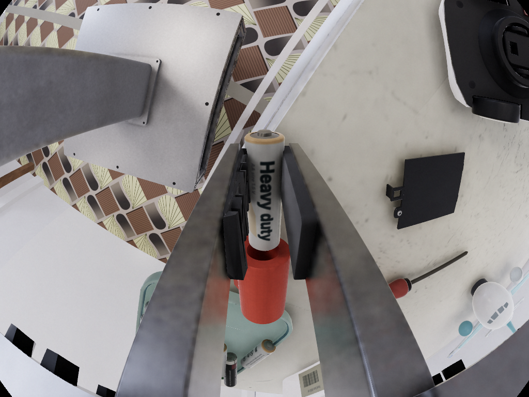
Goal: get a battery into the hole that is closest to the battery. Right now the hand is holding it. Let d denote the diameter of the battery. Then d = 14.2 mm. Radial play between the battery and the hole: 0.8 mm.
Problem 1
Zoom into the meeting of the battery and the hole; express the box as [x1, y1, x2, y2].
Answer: [180, 90, 370, 280]
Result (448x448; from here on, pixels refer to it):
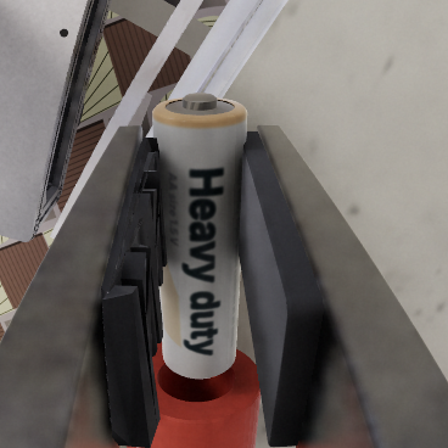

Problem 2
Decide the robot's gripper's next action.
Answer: Swing the battery's tail end 5° away from the camera, pivoting on its leading end. Shift the battery 1 mm left. Then guide it straight in.

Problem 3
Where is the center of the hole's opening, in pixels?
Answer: (196, 376)

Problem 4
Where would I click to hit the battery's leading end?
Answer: (199, 356)

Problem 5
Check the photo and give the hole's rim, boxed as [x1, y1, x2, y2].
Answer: [157, 353, 235, 402]

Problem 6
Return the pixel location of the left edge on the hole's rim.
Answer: (157, 375)

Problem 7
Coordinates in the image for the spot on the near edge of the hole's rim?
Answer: (196, 402)

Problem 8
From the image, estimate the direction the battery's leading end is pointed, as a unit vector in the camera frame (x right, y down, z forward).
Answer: [0.00, 0.86, 0.51]

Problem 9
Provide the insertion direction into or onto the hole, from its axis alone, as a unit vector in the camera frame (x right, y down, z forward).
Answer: [-0.01, 0.90, 0.43]

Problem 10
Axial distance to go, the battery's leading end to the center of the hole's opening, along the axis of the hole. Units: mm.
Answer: 5 mm

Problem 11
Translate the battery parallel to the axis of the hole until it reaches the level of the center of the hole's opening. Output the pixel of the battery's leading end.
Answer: (199, 376)
